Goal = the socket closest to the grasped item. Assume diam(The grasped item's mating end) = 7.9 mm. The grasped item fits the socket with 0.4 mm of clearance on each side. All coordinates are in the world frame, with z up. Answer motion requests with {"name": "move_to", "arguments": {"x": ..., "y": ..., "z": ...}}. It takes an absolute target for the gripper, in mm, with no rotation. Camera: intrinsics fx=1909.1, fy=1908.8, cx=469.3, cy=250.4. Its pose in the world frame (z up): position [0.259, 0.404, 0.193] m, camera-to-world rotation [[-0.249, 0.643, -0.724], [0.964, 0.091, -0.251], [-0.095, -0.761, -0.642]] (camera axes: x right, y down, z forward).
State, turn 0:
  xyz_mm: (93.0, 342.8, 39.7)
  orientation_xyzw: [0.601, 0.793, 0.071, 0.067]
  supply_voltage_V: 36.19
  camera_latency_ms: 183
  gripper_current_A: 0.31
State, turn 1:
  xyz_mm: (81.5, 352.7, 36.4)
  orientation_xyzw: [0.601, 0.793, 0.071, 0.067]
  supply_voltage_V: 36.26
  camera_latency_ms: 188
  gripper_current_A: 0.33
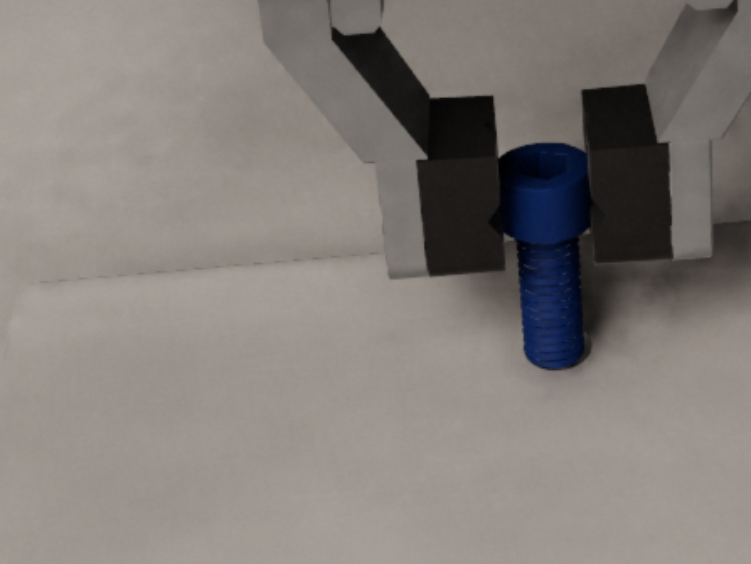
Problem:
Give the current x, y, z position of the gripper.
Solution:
(81.5, 352.7, 36.4)
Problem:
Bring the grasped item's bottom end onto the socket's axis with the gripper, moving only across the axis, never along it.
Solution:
{"name": "move_to", "arguments": {"x": 79.0, "y": 352.5, "z": 36.4}}
